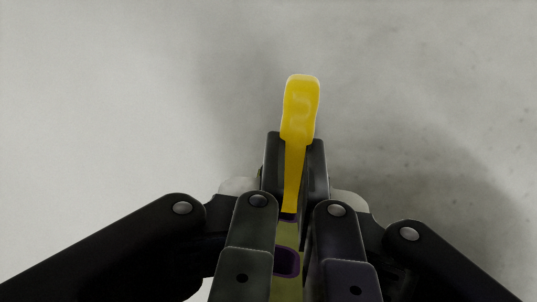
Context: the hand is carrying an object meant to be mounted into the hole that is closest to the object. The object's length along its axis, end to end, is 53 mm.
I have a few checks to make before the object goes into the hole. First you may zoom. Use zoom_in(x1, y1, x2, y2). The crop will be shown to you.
zoom_in(180, 32, 450, 302)
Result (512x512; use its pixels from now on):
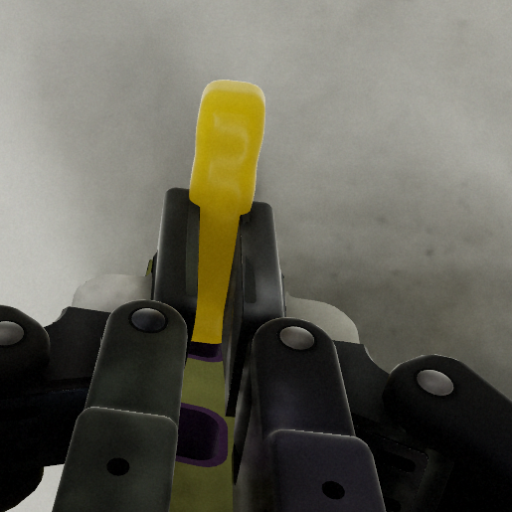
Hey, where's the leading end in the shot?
x=202, y=331
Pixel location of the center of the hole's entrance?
x=178, y=430
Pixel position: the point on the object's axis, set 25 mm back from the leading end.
x=216, y=226
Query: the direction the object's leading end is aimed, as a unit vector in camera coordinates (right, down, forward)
[-0.08, 0.86, 0.50]
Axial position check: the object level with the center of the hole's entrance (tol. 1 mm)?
No
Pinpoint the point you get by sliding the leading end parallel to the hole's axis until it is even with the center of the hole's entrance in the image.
x=179, y=420
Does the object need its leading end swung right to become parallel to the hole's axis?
No
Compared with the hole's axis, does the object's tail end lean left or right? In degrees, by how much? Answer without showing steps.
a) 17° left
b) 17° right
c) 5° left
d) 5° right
c
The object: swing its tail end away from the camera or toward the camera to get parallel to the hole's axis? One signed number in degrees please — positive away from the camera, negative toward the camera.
9
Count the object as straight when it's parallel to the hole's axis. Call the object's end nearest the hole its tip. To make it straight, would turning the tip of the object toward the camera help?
Yes
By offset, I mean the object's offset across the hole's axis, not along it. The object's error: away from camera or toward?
Away from the camera.
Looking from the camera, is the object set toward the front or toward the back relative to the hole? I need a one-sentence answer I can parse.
It is set toward the back.
